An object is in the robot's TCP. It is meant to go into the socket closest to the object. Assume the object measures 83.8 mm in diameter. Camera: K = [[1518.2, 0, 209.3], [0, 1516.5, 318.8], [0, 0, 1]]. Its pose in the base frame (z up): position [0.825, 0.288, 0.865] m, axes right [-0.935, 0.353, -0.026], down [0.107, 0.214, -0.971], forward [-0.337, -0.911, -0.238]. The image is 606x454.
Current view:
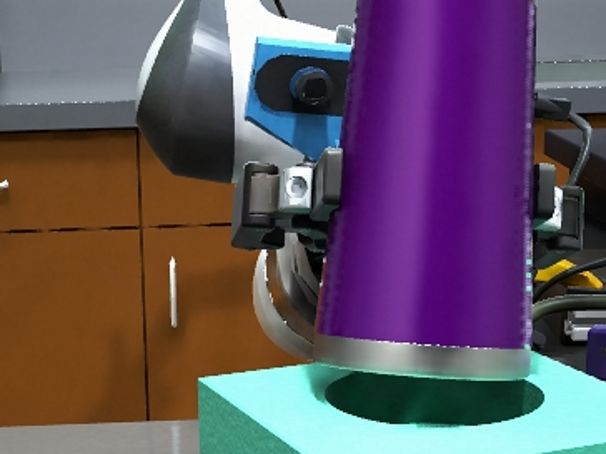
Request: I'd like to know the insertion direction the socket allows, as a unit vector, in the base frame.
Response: [0.00, 0.00, -1.00]

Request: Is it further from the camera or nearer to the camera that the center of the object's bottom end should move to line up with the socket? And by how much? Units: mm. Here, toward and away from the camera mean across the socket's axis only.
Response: Hard to tell from this view: somewhere between 6.0 mm nearer and 4.0 mm further. I'd look again from closer, or from another side.

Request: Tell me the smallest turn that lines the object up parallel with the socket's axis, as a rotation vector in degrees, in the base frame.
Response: [-9, 9, 0]

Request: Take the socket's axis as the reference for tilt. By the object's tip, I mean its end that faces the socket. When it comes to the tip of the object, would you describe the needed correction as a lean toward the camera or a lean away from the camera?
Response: Away

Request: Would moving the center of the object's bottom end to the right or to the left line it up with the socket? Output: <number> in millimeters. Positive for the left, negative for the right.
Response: -5.3

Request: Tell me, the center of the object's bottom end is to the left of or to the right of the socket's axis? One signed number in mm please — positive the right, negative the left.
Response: -5.3

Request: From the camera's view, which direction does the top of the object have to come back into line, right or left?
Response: Left

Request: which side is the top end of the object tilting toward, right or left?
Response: right

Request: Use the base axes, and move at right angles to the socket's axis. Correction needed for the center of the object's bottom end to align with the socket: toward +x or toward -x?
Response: -x

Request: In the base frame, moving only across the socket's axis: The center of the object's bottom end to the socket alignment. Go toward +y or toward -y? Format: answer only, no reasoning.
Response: +y
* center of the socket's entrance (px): (433, 393)
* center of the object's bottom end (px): (419, 370)
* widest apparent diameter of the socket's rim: 220 px
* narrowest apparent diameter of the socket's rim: 63 px
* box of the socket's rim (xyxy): [324, 364, 544, 427]
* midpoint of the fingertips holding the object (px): (445, 177)
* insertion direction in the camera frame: [0.03, 0.97, 0.24]
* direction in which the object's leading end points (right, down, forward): [-0.06, 1.00, 0.05]
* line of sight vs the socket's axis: 73.4°
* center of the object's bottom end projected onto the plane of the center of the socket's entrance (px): (419, 392)
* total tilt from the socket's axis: 12.2°
